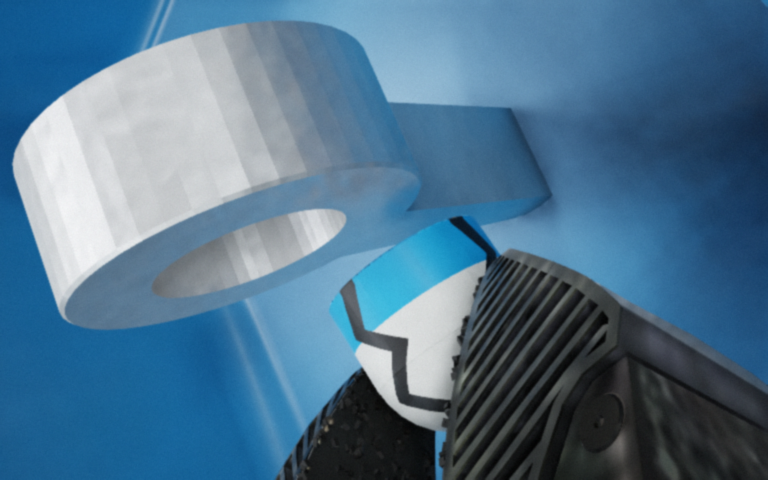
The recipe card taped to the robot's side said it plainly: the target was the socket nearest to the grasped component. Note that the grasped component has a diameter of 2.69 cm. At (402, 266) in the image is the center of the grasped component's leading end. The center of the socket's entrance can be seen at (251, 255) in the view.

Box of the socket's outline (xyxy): [151, 208, 345, 297]
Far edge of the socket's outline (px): (266, 274)
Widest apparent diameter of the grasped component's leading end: 173 px
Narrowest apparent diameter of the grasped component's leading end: 40 px
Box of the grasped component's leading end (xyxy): [327, 214, 474, 315]
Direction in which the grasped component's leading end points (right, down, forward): [-0.53, -0.80, 0.27]
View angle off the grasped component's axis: 76.8°
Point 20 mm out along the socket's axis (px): (297, 372)
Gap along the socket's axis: 11.3 mm
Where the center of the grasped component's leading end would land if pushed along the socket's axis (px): (374, 202)
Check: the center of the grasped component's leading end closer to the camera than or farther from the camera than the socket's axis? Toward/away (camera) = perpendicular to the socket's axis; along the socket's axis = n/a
Closer
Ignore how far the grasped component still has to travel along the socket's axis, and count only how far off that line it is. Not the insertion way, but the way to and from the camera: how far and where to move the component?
2.0 mm farther from the camera
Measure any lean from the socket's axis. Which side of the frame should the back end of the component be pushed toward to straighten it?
Left
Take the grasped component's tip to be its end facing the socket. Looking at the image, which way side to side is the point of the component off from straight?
Left
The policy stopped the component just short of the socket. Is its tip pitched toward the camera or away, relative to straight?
Its tip is pitched away from the camera.
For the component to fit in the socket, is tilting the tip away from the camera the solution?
No
